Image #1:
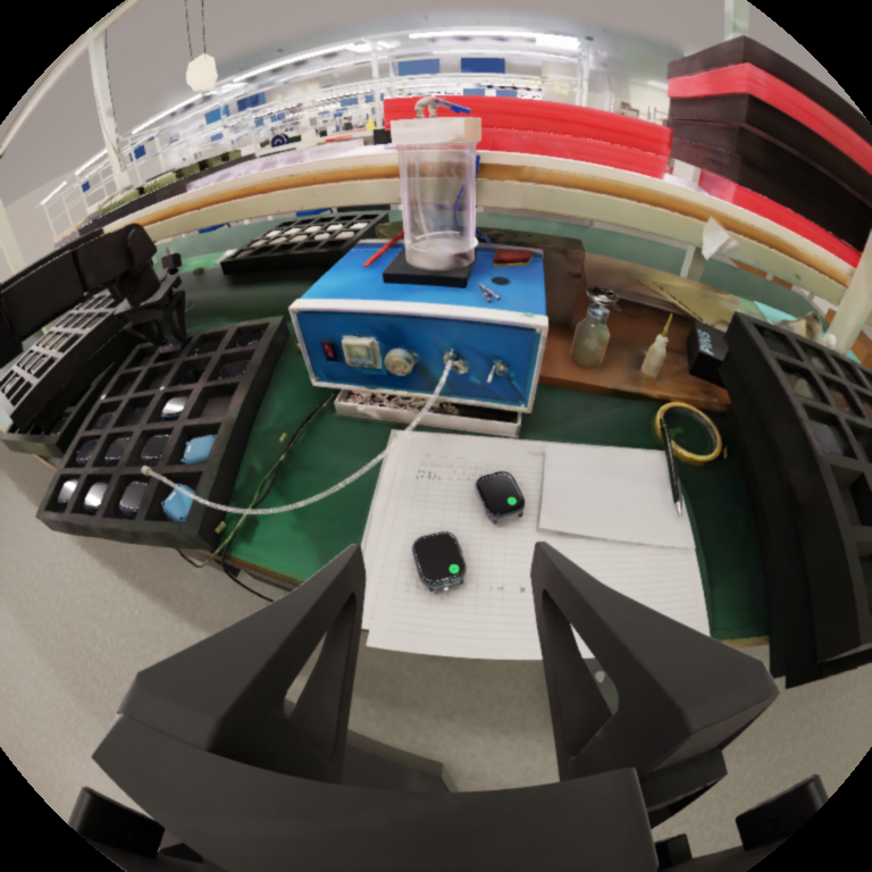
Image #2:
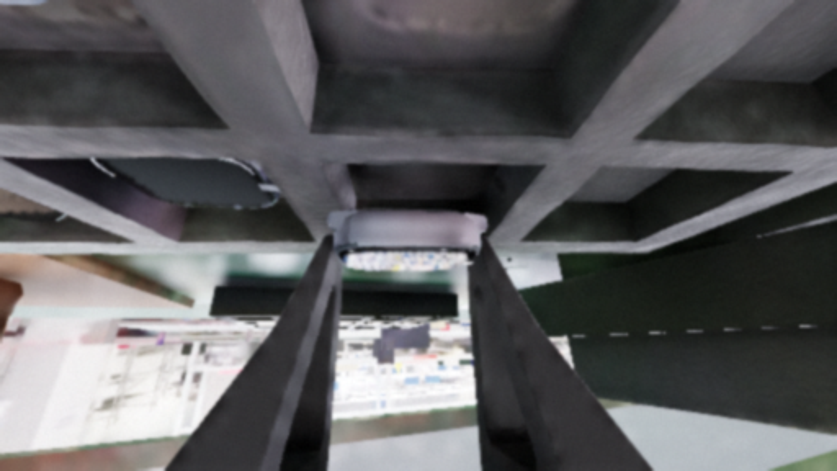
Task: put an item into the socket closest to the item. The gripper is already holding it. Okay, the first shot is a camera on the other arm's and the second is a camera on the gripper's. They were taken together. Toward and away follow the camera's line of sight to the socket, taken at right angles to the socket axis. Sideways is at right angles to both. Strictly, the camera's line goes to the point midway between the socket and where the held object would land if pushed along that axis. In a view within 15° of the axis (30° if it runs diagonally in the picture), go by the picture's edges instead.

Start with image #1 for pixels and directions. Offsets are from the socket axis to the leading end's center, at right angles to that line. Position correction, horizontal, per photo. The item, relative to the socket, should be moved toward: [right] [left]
Left

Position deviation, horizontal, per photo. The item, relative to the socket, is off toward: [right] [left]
Right

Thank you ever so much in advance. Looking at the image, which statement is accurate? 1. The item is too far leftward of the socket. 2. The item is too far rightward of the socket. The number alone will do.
2

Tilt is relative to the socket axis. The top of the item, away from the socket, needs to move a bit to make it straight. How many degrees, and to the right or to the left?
3° to the left

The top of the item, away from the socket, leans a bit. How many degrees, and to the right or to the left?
3° to the right

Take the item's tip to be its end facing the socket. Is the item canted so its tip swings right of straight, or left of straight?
Left

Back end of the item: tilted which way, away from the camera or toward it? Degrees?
Away from the camera, 4°

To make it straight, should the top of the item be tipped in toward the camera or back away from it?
It should be tipped 4 degrees in toward the camera.

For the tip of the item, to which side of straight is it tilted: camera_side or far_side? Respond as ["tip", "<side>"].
["tip", "camera_side"]
